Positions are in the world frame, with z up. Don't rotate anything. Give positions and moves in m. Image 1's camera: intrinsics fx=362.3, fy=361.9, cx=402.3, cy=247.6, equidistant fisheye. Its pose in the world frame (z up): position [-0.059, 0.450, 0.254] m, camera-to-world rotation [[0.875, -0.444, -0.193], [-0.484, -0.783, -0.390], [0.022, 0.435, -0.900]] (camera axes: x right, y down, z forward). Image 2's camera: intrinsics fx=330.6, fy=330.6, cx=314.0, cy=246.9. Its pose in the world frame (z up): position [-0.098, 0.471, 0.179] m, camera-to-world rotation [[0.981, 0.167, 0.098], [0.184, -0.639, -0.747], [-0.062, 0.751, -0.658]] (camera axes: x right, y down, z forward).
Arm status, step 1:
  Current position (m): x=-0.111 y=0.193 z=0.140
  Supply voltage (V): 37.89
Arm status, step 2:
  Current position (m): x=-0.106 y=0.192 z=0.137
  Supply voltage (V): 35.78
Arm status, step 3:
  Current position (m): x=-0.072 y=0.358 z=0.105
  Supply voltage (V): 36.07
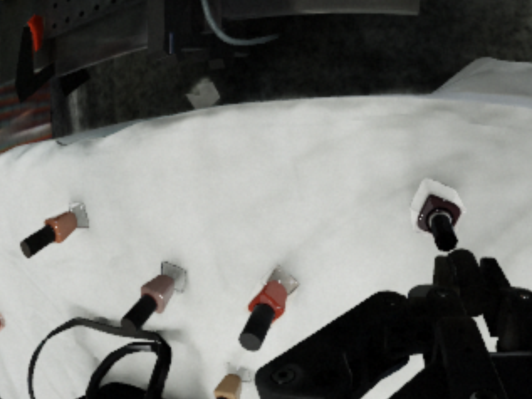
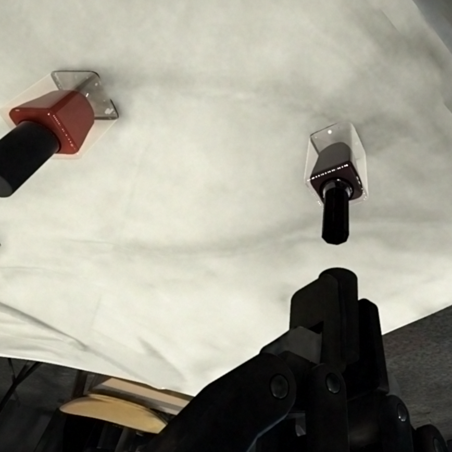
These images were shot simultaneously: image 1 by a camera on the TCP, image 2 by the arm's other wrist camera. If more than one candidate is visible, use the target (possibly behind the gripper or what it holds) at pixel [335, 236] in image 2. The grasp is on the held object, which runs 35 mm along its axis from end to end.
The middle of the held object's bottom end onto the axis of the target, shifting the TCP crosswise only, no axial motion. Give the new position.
x=-0.075 y=0.362 z=0.105
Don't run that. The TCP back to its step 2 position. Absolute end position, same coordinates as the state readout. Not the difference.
x=-0.106 y=0.192 z=0.137
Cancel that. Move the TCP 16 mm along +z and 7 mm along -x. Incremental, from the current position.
x=-0.007 y=0.000 z=0.016
